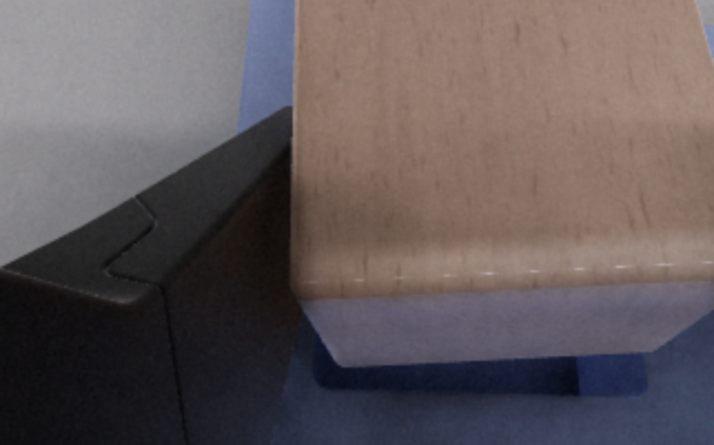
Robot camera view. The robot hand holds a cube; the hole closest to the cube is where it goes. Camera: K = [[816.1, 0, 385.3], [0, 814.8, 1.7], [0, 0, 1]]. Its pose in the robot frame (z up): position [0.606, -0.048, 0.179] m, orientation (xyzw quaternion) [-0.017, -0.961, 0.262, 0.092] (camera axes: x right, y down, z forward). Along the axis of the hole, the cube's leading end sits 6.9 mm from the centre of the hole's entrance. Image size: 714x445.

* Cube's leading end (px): [479, 198]
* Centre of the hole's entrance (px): [477, 216]
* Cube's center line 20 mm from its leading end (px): [487, 149]
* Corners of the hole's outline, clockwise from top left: [328, 60], [605, 83], [650, 398], [312, 388]
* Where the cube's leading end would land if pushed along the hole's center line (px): [468, 211]
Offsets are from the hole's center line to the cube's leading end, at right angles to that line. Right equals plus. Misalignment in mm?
-1.5 mm
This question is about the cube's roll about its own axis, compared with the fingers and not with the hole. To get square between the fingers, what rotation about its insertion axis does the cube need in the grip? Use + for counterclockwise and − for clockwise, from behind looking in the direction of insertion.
-2°
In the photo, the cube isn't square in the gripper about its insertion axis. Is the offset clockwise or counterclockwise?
Counterclockwise
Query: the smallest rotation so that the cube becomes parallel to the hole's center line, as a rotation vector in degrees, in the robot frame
[-2, -12, 0]
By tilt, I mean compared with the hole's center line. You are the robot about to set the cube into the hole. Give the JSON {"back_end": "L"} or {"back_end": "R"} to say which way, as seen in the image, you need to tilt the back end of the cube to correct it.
{"back_end": "R"}
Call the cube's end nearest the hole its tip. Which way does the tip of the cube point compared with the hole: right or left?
Right
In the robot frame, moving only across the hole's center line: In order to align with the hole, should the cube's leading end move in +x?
No
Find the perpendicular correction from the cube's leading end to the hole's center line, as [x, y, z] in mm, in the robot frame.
[-1.5, 0.8, 0.0]
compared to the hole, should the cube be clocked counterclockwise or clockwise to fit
clockwise
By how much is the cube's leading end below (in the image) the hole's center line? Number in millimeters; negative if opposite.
-0.7
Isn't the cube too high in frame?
Yes
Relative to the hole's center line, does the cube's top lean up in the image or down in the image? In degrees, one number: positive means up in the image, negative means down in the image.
1
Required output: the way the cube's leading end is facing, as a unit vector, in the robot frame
[-0.21, 0.04, -0.98]
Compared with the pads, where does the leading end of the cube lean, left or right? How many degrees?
0°
